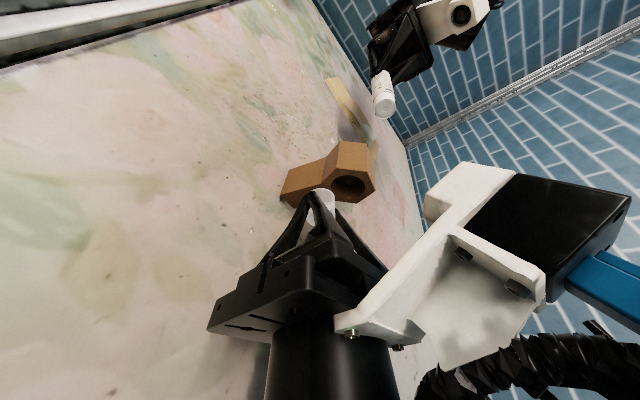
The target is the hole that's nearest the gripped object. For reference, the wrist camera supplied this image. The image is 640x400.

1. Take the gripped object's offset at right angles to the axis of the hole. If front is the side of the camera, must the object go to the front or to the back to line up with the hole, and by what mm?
To the front, 10.9 mm.
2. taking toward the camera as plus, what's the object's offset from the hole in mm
-10.9 mm
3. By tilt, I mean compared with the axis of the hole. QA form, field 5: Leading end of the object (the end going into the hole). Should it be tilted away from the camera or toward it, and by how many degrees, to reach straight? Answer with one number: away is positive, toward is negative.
-6°
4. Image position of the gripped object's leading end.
[321, 198]
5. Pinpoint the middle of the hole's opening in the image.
[347, 187]
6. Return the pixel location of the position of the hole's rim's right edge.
[364, 189]
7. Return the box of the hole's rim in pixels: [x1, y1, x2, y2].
[330, 175, 365, 198]
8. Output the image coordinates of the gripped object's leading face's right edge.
[334, 198]
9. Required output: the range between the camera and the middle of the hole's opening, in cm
17.3 cm
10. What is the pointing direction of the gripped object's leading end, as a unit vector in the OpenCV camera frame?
[0.02, -0.72, 0.70]
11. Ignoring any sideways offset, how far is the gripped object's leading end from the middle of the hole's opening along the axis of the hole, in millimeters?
7.4 mm
